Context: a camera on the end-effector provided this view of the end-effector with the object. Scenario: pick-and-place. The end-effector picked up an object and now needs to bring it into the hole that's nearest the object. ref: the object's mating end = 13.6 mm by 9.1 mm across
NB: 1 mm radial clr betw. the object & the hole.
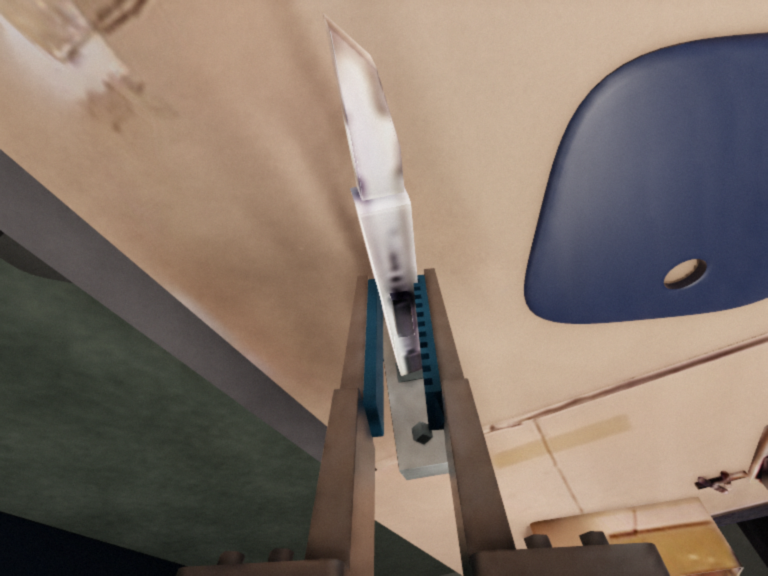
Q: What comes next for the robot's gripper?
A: Roll the object 9 deg clockwise, as seen from its rear end. Then slide it straight in.

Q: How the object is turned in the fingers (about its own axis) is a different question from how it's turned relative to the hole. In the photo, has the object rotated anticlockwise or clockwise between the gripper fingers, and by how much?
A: It has rotated 13° anticlockwise between the fingers.

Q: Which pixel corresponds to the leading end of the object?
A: (411, 365)

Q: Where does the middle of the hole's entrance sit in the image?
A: (410, 370)

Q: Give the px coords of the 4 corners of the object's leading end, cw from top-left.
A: (396, 361), (420, 353), (426, 368), (401, 377)

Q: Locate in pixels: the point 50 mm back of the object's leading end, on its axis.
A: (404, 323)

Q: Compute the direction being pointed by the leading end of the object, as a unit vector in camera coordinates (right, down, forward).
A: [0.11, 0.50, 0.86]

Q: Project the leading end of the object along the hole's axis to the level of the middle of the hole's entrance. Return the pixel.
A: (412, 369)

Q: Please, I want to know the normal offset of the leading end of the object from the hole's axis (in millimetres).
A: 1 mm
